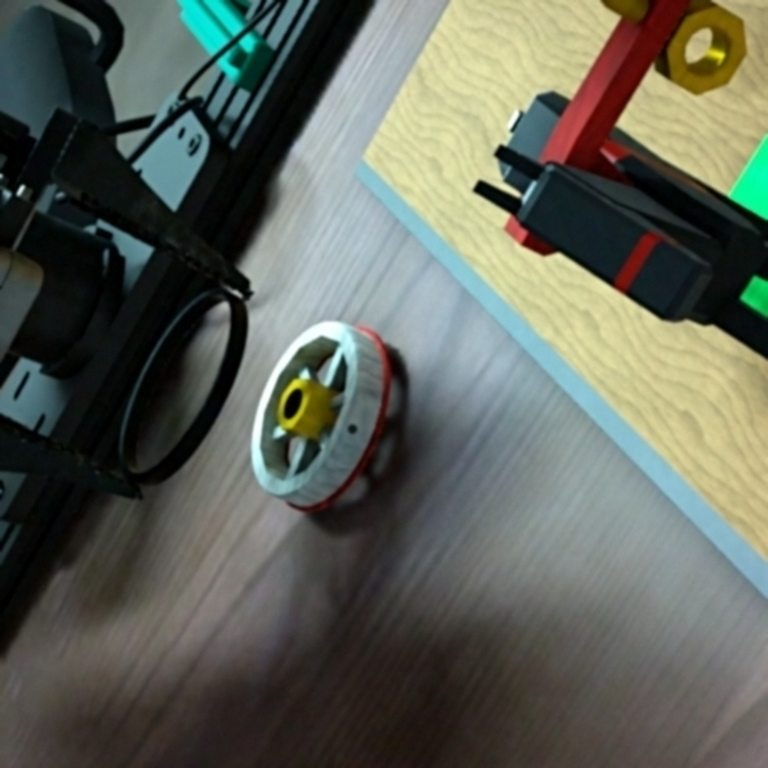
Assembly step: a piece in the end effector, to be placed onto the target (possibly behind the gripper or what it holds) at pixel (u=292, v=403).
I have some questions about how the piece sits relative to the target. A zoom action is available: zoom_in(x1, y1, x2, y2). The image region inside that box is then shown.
zoom_in(60, 200, 380, 520)
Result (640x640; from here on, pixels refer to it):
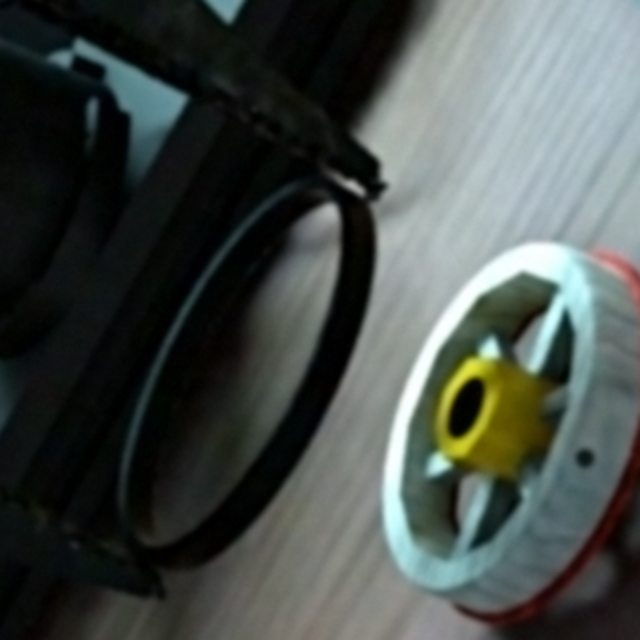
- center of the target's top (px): (465, 407)
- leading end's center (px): (259, 379)
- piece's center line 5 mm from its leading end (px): (234, 367)
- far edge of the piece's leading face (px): (194, 355)
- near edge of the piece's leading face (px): (331, 406)
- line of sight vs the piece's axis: 70 degrees
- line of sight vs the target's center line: 62 degrees
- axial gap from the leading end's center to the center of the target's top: 39.8 mm
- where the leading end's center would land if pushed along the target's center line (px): (452, 453)
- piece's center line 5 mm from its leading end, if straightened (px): (234, 370)
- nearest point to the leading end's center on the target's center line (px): (273, 333)

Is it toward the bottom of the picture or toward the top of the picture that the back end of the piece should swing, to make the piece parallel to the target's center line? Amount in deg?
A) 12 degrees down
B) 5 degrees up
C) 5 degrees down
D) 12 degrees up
C

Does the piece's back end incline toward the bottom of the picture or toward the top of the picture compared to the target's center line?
up

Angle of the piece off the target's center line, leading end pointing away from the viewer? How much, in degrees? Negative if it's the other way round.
-5

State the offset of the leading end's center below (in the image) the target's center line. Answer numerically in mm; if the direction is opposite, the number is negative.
8.2

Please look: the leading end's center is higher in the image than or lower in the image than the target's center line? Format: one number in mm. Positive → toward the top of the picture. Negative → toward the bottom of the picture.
-8.2

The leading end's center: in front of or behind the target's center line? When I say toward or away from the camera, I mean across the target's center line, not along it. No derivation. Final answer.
in front
